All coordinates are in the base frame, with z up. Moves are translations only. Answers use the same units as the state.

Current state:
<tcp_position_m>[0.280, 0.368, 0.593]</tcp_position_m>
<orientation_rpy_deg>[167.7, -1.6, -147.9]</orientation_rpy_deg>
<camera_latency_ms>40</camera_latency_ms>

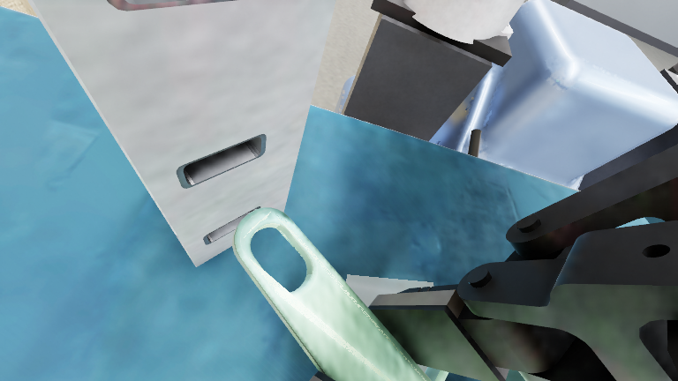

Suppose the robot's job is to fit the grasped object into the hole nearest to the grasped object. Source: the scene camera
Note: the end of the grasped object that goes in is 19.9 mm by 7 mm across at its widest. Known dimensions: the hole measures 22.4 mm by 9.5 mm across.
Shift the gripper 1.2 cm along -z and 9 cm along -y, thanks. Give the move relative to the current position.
[0.000, -0.090, -0.012]
